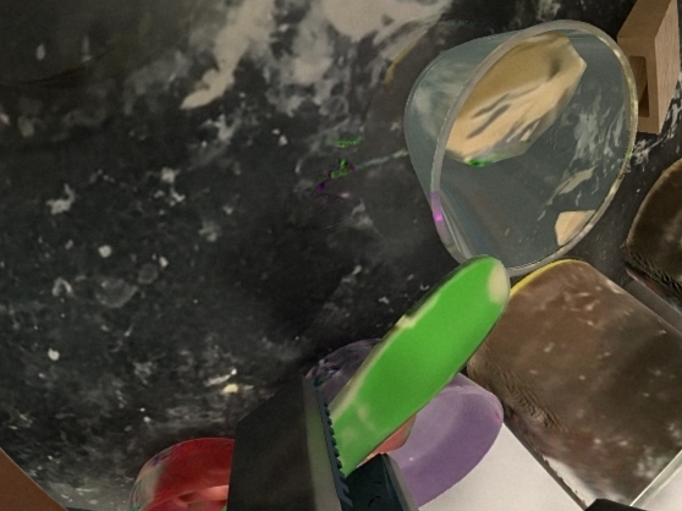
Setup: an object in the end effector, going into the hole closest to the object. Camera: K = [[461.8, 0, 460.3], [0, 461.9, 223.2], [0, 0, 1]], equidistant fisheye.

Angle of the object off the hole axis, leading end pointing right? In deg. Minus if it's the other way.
+11

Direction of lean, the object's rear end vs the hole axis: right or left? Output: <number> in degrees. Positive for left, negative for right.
+11

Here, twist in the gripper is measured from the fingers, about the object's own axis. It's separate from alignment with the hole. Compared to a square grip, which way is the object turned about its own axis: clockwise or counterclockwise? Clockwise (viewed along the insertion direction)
clockwise

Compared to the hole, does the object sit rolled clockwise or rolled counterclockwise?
counterclockwise

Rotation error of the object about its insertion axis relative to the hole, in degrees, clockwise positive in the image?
-11

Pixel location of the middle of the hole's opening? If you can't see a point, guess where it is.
(639, 87)

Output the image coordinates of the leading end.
(504, 270)

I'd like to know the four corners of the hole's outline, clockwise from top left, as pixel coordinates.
(628, 55), (645, 56), (649, 118), (633, 115)

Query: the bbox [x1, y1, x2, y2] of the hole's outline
[628, 55, 649, 118]

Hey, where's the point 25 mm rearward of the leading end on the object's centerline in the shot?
(450, 328)

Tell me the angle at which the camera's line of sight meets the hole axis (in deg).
35

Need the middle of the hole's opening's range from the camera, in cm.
21.9 cm

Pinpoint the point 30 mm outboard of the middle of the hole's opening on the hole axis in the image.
(623, 125)

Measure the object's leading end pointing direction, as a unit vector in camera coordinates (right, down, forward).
[0.65, -0.62, 0.44]

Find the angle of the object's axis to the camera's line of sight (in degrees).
64

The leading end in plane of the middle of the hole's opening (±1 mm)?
no

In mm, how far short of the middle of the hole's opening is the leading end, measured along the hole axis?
115.5 mm

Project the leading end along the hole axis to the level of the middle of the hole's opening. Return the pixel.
(615, 71)

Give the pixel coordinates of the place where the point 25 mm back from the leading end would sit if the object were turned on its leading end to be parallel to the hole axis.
(463, 338)

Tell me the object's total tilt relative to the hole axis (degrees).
11
